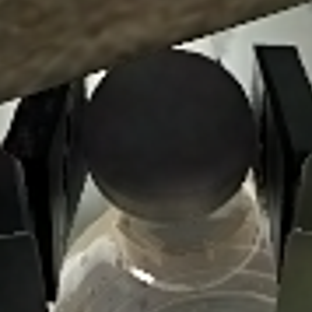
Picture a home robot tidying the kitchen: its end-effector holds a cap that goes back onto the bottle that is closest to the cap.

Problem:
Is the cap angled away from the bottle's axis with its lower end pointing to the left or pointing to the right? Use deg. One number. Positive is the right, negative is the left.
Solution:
-3
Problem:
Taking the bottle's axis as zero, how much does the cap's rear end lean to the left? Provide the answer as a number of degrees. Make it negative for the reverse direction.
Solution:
-3
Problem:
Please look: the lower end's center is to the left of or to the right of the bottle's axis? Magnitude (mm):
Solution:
0.6 mm left
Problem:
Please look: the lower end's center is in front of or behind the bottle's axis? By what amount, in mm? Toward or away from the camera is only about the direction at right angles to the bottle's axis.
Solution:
2.8 mm behind
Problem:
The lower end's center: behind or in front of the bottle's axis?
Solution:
behind
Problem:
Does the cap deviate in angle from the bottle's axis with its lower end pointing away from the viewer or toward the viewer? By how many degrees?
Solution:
14 deg away
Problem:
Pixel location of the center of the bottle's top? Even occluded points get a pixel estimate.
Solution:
(181, 193)
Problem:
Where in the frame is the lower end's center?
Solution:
(169, 145)
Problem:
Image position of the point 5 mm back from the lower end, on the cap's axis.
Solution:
(168, 133)
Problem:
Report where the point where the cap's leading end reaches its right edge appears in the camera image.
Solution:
(252, 132)
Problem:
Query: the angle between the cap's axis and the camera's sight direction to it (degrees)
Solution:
22
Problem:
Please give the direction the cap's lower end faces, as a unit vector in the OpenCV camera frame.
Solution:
[-0.03, 0.43, 0.90]
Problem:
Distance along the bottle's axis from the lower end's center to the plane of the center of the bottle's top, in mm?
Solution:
9.6 mm
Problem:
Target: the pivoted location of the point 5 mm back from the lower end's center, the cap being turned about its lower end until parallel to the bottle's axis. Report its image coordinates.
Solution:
(166, 126)
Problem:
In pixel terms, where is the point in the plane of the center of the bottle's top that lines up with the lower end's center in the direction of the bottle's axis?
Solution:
(175, 180)
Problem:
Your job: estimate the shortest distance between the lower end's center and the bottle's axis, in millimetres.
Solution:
2.9
